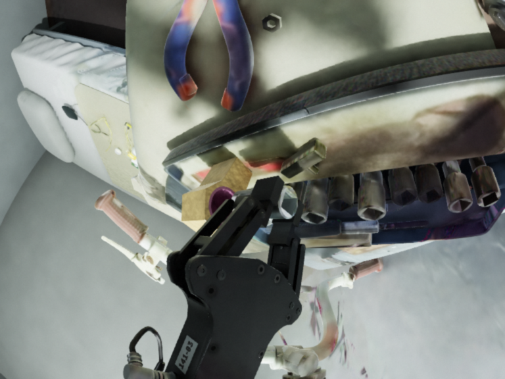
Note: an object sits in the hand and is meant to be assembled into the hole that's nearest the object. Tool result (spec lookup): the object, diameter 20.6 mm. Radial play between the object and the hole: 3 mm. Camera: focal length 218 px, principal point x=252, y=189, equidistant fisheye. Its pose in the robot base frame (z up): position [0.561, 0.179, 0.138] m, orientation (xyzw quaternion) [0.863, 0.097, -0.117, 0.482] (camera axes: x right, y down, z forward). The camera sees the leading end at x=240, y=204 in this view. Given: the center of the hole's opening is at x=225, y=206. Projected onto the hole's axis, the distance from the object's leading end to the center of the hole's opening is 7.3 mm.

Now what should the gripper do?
Swing the object's tail end 4° toward the top of the picture and 4° further from the camera, pivoting on its leading end. Move the object 9.3 mm nearer to the camera. Then slide it straight in.
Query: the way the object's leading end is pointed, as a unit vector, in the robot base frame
[-0.73, -0.68, -0.09]
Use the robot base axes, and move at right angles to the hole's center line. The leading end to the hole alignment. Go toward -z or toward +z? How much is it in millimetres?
6.0 mm +z
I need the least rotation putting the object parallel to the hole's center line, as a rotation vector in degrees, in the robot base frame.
[-4, 4, 0]
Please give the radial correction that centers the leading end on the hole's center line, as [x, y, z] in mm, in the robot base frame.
[-4.8, 5.2, 6.0]
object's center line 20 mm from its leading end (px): x=259, y=203
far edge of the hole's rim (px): x=237, y=205
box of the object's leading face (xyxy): [229, 190, 250, 217]
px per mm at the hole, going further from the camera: 1.0
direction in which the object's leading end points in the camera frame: [-0.70, 0.07, 0.71]
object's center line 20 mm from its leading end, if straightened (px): x=260, y=201
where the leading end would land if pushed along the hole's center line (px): x=234, y=205
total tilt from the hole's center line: 5°
